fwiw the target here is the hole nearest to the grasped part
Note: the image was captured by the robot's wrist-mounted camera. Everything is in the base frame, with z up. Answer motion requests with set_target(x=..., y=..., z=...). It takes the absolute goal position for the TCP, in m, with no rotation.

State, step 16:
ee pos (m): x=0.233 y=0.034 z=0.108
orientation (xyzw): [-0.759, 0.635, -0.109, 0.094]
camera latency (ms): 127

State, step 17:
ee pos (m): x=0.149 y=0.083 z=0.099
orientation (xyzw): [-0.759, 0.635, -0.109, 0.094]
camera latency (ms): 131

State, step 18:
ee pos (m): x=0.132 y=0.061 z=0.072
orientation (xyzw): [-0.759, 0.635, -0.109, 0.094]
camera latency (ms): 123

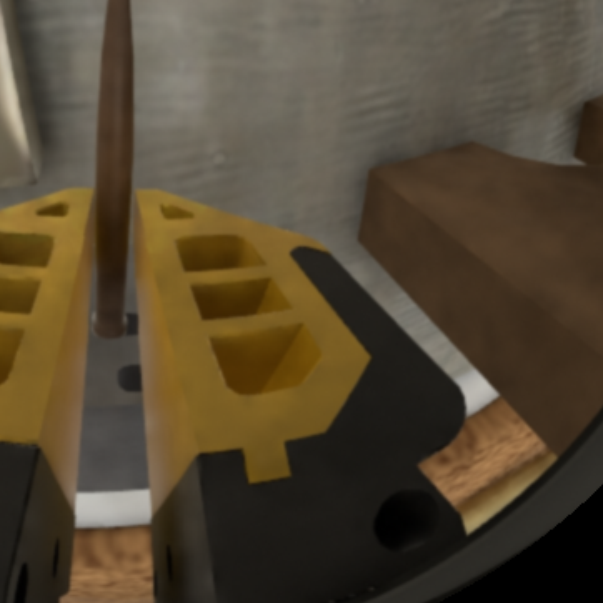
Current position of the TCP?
x=0.132 y=0.061 z=0.072

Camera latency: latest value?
123 ms

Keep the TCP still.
set_target(x=0.132, y=0.061, z=0.072)
